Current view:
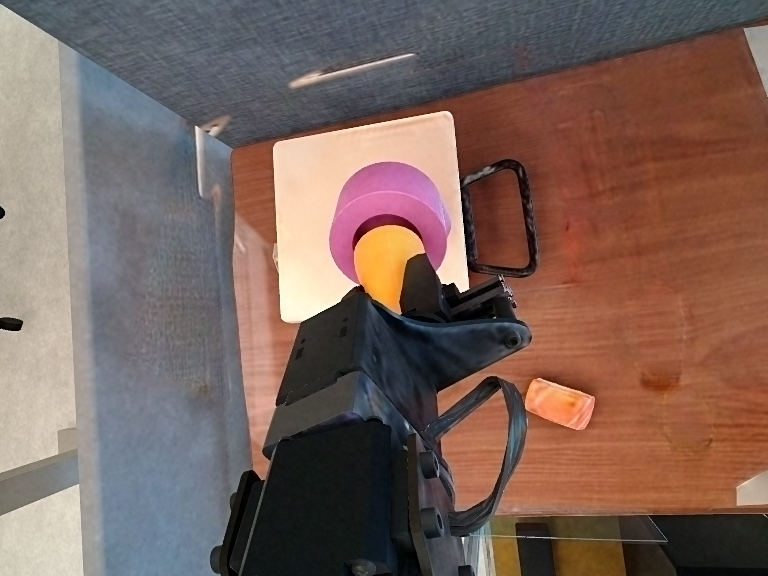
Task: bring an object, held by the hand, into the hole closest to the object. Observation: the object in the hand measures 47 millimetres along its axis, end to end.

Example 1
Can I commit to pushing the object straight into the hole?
No. Swing the object's back end 8° to the left and 7° toward the viewer, pivoting on its leading end. Shift the object 0.7 mm to the left. Then slide it straight in.
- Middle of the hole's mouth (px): (387, 246)
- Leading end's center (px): (389, 252)
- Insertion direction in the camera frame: [0.03, -0.61, 0.79]
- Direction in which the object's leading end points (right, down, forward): [-0.11, -0.70, 0.71]
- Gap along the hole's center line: 6.3 mm
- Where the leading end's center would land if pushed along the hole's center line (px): (389, 246)
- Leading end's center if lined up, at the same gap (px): (387, 252)
